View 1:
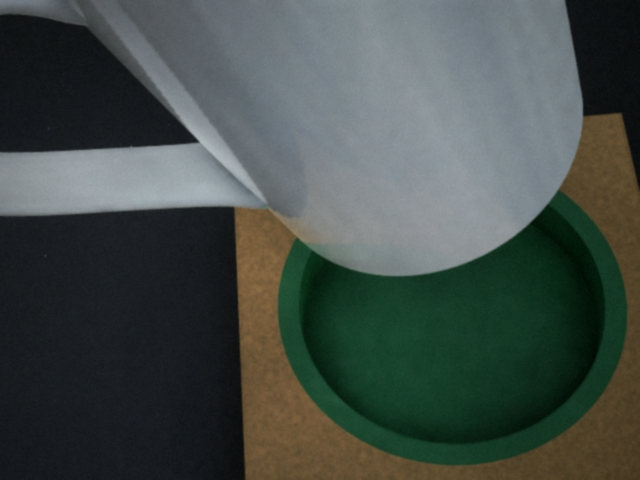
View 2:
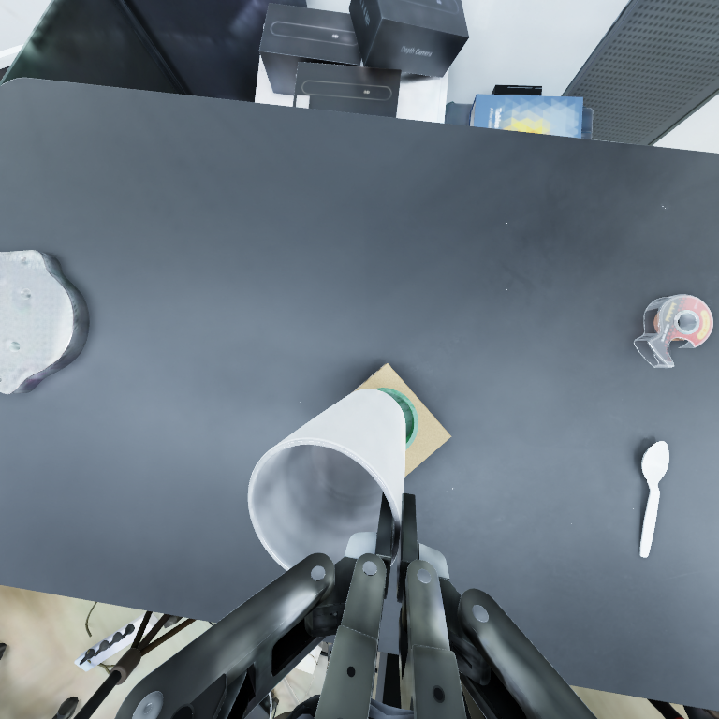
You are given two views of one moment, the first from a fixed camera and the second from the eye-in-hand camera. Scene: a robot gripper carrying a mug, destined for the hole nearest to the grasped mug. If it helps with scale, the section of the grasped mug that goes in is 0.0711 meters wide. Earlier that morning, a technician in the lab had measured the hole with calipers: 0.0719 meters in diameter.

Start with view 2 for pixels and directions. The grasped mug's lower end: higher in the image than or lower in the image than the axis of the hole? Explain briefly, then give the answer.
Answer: Leading end at [370, 422], hole at [383, 422]
Gap along the axis ≈ 44.5 mm
Pushed straight in, it lands at [369, 414]
Its miss has a component of 8.5 px up in the image
Scale that way ≈ 0.86 px/mm
Offset = 8.5 / 0.86 = 9.9 mm
Answer: higher
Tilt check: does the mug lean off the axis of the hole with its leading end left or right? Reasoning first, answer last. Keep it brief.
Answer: Leading end at [370, 422]
50 mm back along its center line: [357, 445]
If it were straight, that would be at [371, 435]
The difference has a component of 14.1 px left
At about 1.25 px/mm, that's 14.1 / 1.25 = 11.3 mm
Its tail end leans asin(11.3 / 50) = 13° that way, so its leading end points right
Answer: right
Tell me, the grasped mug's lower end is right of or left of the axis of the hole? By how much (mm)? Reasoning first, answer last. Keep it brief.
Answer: Leading end at [370, 422], hole at [383, 422]
Gap along the axis ≈ 44.5 mm
Pushed straight in, it lands at [369, 414]
Its miss has a component of 13.4 px left
Scale that way ≈ 0.86 px/mm
Offset = 13.4 / 0.86 = 15.6 mm
Answer: 15.6 mm left
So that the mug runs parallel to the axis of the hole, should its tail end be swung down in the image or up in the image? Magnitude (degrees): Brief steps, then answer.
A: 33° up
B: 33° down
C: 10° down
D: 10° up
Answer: Leading end at [370, 422]
50 mm back along its center line: [357, 445]
If it were straight, that would be at [371, 435]
The difference has a component of 11.3 px down in the image
At about 1.26 px/mm, that's 11.3 / 1.26 = 9.0 mm
Its tail end leans asin(9.0 / 50) = 10° that way, so its leading end points up in the image
Answer: D
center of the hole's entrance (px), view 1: [450, 300]
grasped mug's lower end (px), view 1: [421, 133]
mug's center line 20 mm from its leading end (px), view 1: [393, 80]
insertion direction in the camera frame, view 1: [0.06, 0.50, 0.86]
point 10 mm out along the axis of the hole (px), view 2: [383, 424]
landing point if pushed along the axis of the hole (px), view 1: [419, 237]
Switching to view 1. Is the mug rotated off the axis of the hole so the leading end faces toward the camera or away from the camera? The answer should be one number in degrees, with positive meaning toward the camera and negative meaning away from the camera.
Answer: -2
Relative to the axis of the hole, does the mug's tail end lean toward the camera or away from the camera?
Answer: toward
